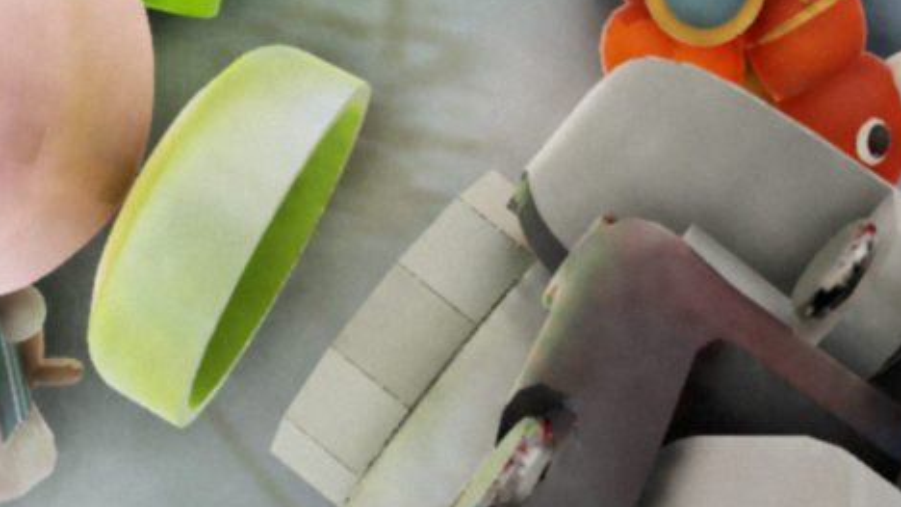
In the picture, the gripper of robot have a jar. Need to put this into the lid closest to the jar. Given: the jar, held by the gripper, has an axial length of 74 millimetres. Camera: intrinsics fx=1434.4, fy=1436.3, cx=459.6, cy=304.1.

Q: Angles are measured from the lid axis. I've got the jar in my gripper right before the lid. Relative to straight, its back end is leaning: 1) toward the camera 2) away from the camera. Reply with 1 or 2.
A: 1
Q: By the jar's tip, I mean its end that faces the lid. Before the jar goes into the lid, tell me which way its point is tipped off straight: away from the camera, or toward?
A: Away
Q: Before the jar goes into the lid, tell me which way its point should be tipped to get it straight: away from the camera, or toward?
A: Toward
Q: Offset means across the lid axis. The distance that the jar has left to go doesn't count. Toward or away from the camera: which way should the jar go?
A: Away from the camera
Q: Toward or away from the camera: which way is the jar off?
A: Toward the camera
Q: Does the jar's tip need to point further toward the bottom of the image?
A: Yes
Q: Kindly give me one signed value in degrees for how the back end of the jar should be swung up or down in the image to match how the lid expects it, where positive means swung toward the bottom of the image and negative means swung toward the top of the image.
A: -10°
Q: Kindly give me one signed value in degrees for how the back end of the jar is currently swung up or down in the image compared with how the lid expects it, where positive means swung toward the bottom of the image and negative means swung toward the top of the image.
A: +10°
